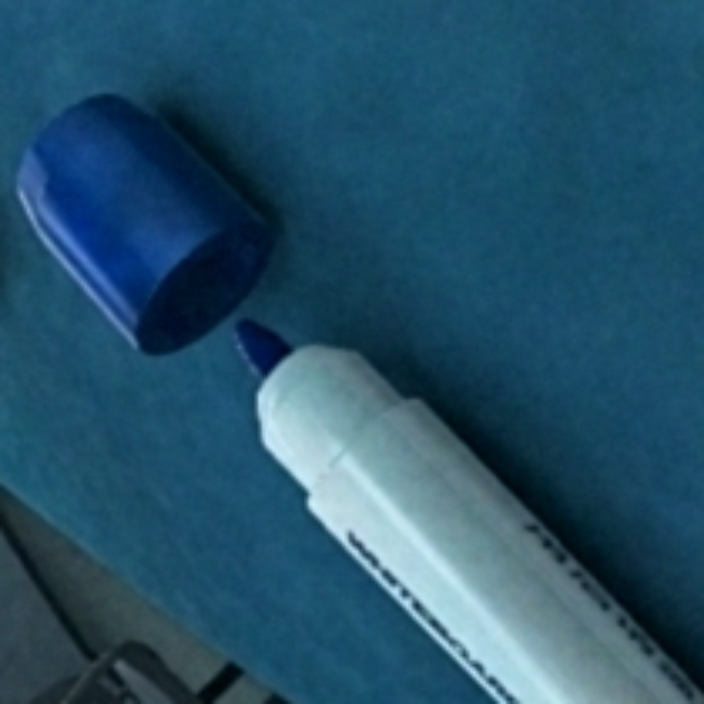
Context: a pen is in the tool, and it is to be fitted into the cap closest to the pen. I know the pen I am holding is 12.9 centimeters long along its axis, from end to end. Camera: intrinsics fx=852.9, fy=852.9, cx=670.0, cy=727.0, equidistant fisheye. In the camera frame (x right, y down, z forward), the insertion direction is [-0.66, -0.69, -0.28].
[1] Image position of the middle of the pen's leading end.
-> (241, 325)
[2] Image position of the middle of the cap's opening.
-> (207, 291)
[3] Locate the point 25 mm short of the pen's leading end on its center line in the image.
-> (395, 486)
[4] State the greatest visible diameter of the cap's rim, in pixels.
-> 128
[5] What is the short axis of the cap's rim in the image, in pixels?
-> 52
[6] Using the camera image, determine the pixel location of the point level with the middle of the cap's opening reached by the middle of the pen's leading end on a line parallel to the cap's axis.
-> (202, 284)
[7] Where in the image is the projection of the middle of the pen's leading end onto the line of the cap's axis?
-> (245, 332)
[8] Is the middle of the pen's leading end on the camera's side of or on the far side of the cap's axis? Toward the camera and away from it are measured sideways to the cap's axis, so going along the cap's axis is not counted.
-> camera's side
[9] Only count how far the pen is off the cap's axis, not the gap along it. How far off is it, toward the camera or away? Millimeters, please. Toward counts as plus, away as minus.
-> +2.3 mm
